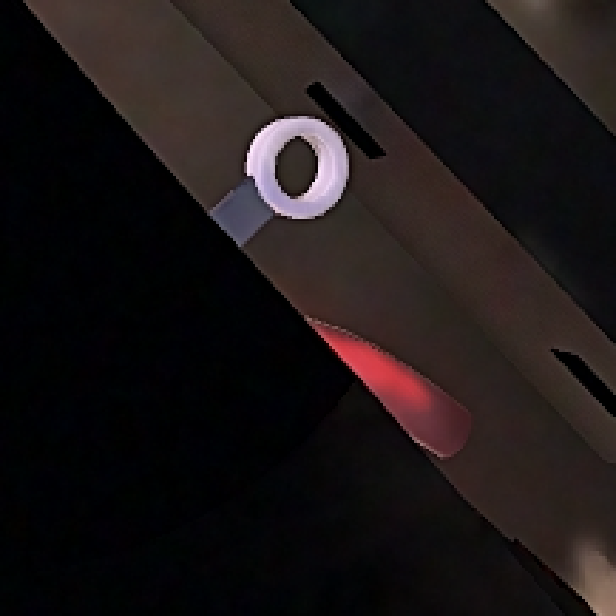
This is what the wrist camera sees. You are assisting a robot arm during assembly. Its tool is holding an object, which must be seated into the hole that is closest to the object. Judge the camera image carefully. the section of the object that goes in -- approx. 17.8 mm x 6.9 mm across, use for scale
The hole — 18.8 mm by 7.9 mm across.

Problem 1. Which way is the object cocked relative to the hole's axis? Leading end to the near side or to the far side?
Near side
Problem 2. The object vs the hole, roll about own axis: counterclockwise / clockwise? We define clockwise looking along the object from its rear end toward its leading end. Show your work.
Across its leading end, its midline runs from (315, 114) to (346, 153)
Matched to the hole, that would run from (313, 114) to (348, 152)
So it's rolled about 12° clockwise
So: Clockwise
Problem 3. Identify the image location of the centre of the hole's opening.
(344, 121)
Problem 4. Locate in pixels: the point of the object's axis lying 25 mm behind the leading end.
(233, 228)
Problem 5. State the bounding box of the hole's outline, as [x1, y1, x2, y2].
[303, 79, 387, 161]
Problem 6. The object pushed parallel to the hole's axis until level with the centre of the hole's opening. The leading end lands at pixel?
(343, 121)
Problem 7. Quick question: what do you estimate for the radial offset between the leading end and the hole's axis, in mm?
0.3 mm
